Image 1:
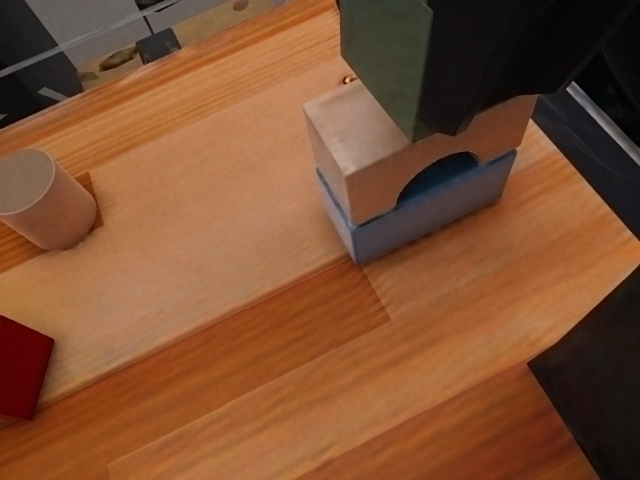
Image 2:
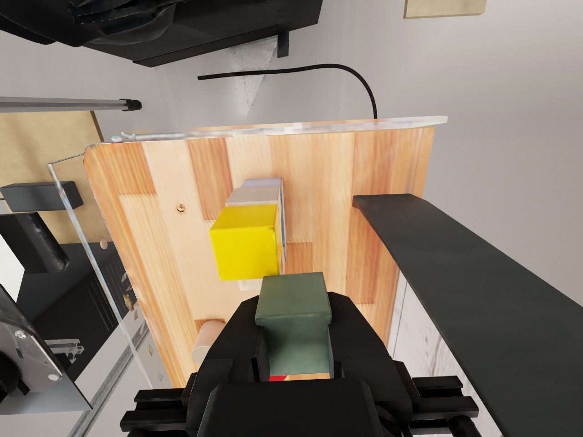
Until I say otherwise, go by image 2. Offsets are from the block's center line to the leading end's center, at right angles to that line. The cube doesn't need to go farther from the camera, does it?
Yes, it does.
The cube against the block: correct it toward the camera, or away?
away
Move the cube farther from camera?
Yes
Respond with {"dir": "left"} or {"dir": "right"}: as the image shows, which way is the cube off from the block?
{"dir": "right"}
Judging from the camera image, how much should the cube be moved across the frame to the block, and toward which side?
20.7 mm toward the left
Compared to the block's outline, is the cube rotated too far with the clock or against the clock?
against
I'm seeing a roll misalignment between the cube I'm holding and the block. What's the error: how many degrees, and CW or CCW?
2° CCW
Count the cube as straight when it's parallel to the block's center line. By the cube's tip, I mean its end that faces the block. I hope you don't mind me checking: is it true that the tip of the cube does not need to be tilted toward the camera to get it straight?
No
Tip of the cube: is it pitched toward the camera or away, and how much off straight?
Away, 5°
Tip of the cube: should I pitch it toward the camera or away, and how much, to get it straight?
Toward, 5°
